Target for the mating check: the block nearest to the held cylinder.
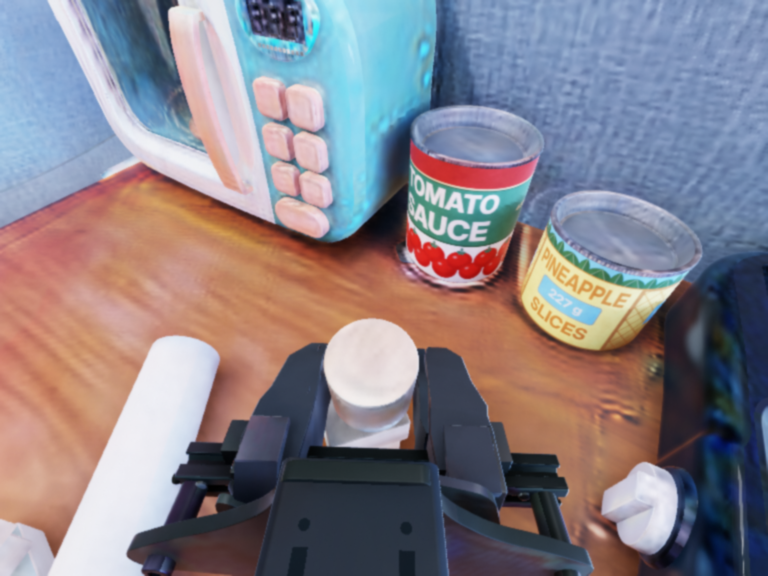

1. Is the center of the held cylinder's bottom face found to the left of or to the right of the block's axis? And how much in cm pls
Right, 0.4 cm
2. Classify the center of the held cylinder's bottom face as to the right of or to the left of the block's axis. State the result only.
Right
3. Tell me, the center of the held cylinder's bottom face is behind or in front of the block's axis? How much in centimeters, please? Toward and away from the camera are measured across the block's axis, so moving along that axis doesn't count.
0.0 cm
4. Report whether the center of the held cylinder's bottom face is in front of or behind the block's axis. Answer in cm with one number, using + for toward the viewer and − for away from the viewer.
0.0
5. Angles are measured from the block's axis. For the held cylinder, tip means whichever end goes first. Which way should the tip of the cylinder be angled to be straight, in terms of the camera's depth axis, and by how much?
Toward the camera, 9°
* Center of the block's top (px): (360, 399)
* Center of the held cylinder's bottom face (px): (371, 391)
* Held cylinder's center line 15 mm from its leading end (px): (371, 376)
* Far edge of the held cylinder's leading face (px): (370, 354)
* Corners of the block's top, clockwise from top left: (313, 378), (386, 358), (411, 423), (329, 449)
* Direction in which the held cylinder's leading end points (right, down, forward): [-0.02, 0.56, 0.83]
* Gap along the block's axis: 0.7 cm
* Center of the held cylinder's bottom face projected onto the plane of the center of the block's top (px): (372, 400)
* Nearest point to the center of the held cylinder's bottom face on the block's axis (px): (360, 390)
